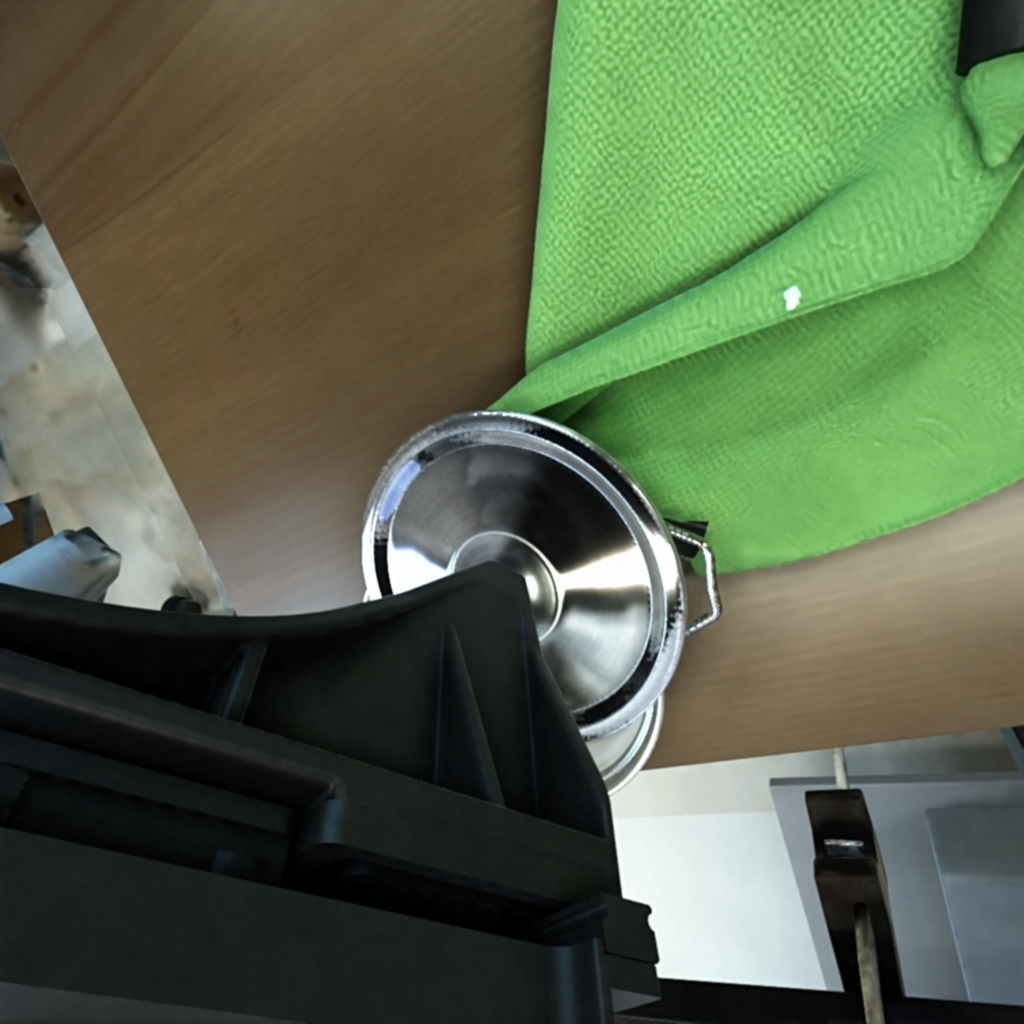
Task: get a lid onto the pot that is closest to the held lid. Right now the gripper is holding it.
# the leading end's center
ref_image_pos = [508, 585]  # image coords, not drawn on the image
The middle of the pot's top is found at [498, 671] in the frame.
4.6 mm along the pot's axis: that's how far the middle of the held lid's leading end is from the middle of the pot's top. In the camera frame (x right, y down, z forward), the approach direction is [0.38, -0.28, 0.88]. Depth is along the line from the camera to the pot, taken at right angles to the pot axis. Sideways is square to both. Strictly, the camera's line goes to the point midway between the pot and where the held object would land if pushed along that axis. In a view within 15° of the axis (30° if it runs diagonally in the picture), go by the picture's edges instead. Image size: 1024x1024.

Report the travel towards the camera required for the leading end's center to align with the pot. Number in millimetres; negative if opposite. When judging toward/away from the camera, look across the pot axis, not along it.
-28.1
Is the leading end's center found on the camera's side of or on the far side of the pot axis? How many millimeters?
Camera's side, 28.1 mm
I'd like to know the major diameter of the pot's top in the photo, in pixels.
334 px
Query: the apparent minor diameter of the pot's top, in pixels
264 px
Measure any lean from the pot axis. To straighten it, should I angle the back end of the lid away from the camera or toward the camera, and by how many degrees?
Toward the camera, 3 degrees
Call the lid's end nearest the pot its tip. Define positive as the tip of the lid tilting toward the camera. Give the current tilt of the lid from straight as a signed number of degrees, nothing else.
3
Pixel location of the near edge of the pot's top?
[598, 562]
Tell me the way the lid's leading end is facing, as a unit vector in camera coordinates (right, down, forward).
[0.44, -0.30, 0.85]
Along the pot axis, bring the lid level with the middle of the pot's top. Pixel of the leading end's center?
[514, 579]
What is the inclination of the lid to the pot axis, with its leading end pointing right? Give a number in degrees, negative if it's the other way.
2
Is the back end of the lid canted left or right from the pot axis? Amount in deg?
Left, 2°
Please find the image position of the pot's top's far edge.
[418, 757]
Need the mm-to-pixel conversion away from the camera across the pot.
2.6
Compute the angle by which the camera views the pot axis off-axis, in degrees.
39°
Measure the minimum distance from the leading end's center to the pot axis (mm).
31.4 mm
